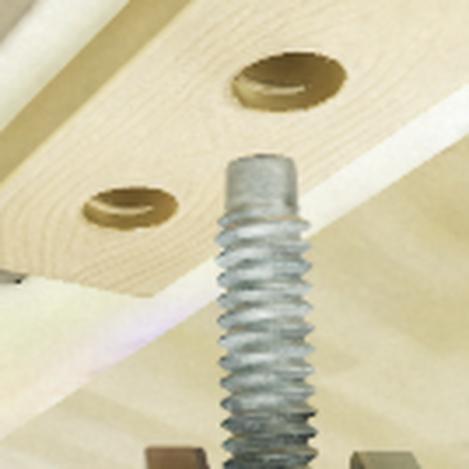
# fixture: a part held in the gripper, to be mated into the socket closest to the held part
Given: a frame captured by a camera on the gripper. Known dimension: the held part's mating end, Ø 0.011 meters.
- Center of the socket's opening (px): [289, 84]
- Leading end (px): [260, 160]
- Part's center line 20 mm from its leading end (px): [266, 328]
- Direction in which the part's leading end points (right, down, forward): [-0.02, -1.00, 0.08]
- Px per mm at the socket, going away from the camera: 4.4

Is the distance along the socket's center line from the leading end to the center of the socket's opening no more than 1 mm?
No
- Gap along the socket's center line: 10.2 mm
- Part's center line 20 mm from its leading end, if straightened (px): [273, 316]
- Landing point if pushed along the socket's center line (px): [254, 86]

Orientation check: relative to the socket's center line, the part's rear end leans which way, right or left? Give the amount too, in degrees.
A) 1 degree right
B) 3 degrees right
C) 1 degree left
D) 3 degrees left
D

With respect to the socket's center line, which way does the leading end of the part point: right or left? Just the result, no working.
Right

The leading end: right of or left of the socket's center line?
Left

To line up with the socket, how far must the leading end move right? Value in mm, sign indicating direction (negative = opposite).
4.2

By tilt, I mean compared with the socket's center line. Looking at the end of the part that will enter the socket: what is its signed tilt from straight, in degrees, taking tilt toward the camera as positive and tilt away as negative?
15°

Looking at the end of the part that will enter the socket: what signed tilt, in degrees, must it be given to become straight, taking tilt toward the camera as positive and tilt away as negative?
-15°
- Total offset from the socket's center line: 4.2 mm
